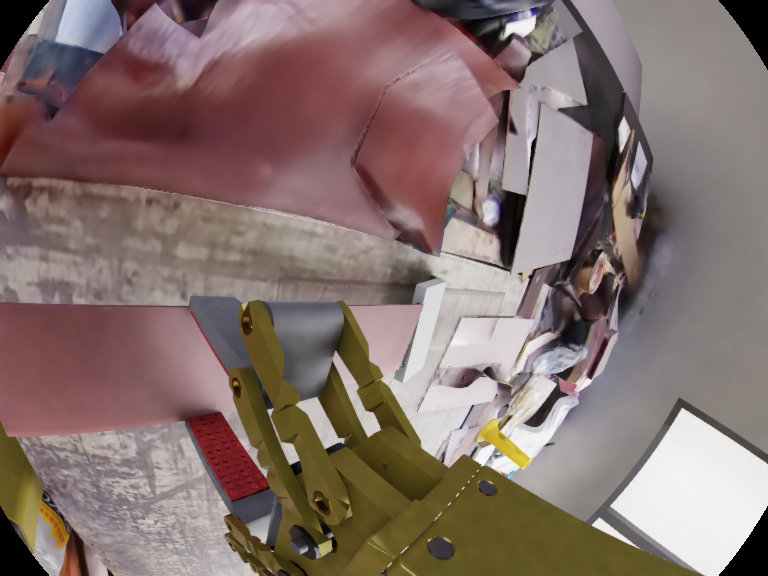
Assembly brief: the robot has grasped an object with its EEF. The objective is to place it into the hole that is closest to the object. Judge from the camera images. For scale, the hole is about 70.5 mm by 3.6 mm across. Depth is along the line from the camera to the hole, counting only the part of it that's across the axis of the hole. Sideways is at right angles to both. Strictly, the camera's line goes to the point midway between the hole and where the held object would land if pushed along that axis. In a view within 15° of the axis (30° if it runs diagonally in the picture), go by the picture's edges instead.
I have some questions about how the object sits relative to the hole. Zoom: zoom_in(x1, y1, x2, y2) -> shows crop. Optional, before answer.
zoom_in(110, 196, 490, 576)
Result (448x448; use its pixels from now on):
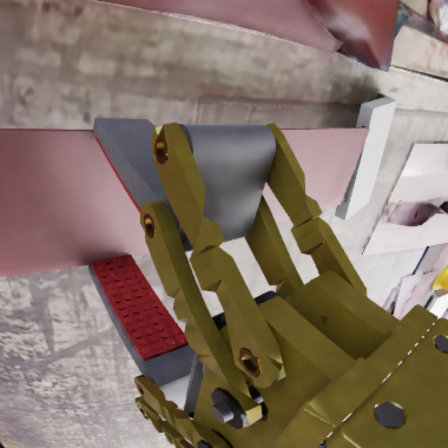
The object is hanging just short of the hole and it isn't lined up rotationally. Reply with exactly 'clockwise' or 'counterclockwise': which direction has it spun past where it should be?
clockwise
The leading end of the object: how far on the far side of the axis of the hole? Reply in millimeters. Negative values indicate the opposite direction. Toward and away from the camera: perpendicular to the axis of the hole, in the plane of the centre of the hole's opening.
-5.8
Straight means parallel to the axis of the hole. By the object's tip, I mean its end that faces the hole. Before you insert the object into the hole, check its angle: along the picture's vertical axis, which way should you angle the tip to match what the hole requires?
Up
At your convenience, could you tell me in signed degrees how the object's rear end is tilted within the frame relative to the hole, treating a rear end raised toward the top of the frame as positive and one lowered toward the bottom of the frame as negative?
+11°
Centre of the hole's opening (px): (353, 166)
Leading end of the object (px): (354, 167)
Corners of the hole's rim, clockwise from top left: (361, 125), (365, 126), (346, 202), (343, 201)
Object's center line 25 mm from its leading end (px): (336, 170)
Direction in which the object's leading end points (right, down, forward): [0.61, 0.03, 0.79]
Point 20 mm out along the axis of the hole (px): (340, 173)
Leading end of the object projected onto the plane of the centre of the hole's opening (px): (359, 164)
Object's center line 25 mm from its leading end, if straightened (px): (337, 177)
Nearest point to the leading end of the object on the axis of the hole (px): (348, 169)
